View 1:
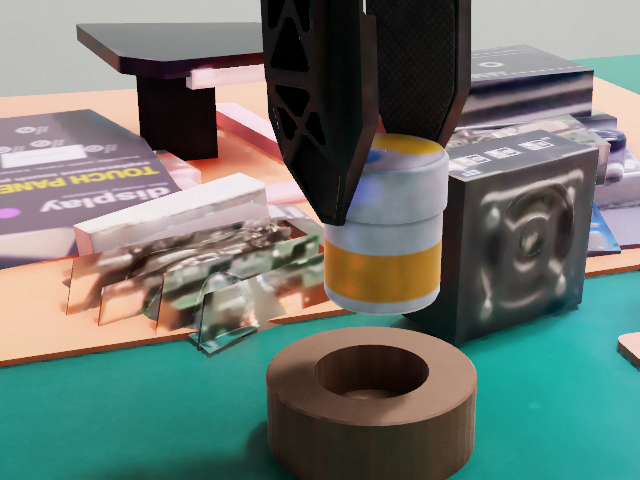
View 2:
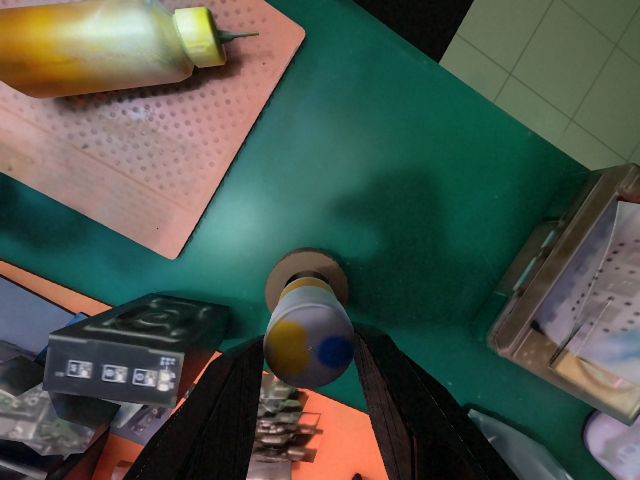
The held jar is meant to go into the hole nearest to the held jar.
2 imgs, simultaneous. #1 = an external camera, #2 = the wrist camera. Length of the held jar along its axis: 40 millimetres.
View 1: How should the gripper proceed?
Shift the held jar 2.8 mm to the left and 2.4 mm further from the camera. Then slide it straight in.
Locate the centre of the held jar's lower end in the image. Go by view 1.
[381, 291]
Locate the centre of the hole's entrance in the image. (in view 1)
[371, 370]
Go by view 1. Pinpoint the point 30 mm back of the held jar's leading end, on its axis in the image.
[384, 185]
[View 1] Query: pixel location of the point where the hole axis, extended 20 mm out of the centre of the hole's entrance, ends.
[371, 304]
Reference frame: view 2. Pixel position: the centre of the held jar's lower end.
[307, 303]
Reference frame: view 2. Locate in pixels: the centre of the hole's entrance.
[307, 293]
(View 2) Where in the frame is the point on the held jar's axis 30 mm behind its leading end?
[308, 333]
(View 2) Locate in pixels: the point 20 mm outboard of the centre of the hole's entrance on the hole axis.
[307, 305]
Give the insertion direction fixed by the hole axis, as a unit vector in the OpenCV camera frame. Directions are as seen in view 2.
[-0.07, -0.09, 0.99]
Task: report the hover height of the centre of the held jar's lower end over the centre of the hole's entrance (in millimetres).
25.0 mm
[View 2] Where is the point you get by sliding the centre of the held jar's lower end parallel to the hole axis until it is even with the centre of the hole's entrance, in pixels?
[307, 287]
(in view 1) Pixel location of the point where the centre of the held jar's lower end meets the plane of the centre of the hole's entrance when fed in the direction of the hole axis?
[381, 374]
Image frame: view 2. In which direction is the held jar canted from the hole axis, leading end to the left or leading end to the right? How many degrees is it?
0.0°
